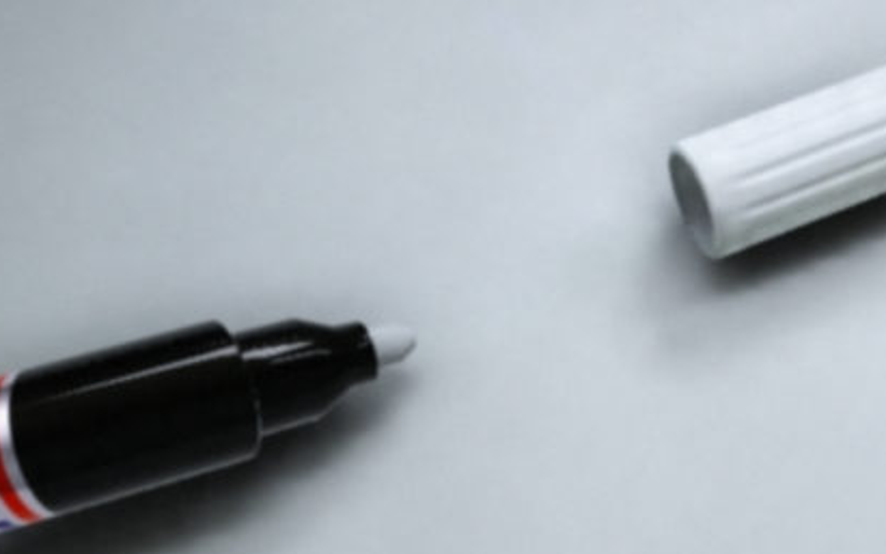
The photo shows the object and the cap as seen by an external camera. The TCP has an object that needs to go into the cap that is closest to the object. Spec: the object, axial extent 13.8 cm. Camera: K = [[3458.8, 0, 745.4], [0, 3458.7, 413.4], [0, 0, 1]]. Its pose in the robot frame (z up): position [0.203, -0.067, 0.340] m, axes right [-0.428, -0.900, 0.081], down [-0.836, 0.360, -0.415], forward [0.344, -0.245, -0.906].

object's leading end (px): (416, 336)
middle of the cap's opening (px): (692, 202)
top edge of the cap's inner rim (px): (673, 152)
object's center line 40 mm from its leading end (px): (59, 437)
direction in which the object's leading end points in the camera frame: [0.87, -0.27, 0.41]
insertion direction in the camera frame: [0.90, -0.36, 0.25]
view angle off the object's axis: 70 degrees
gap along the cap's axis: 33.6 mm
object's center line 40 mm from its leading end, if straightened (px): (60, 472)
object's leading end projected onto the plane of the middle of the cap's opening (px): (700, 227)
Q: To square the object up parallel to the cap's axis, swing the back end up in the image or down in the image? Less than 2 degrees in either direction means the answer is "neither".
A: down
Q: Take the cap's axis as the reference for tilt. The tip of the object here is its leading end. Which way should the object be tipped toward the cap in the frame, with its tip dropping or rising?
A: rising
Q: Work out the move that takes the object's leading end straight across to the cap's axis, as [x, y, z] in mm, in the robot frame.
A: [2.4, 0.0, 1.8]
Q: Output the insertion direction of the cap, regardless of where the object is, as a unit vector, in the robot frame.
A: [0.00, -1.00, 0.00]
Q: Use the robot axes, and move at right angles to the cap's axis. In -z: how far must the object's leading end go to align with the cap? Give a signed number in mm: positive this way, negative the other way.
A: -1.8
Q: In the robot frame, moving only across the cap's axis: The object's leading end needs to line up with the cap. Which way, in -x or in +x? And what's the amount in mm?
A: +x, 2.4 mm
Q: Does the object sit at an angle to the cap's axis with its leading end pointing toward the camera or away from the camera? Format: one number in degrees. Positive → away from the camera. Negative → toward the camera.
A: 10
